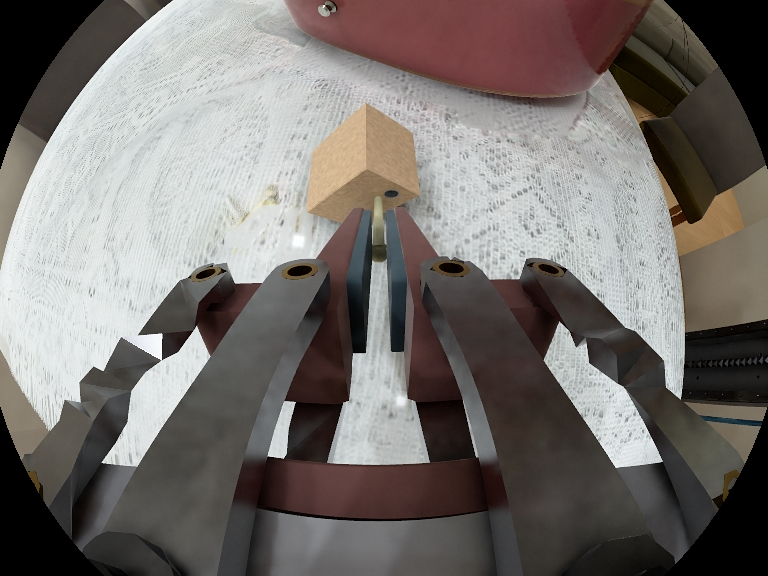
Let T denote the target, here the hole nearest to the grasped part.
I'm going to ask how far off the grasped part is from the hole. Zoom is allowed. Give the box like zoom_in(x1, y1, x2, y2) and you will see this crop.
zoom_in(330, 160, 430, 260)
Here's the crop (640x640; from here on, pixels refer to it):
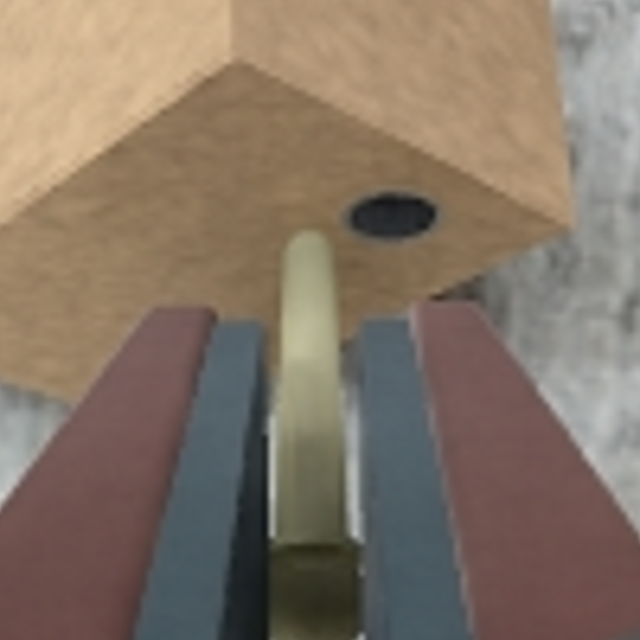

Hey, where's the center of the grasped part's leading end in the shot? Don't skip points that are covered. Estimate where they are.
[309, 240]

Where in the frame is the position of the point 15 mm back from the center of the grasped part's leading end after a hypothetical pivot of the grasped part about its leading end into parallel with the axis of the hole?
[315, 437]

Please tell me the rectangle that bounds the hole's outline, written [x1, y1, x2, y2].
[349, 195, 436, 238]

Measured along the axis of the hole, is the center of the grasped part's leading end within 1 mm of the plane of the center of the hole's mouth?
yes

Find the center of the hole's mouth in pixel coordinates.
[392, 217]

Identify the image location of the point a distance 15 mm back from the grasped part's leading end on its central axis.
[310, 435]

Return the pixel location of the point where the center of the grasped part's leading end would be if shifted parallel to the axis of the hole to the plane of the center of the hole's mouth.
[309, 237]

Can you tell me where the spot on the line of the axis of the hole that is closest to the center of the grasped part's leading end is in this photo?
[392, 220]

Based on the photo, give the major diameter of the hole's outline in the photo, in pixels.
87

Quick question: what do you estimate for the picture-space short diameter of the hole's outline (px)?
44

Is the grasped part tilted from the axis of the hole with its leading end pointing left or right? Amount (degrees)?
1° right

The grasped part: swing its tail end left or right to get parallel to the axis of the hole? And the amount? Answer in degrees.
1° right

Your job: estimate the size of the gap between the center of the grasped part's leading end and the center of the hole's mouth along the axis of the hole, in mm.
0.2
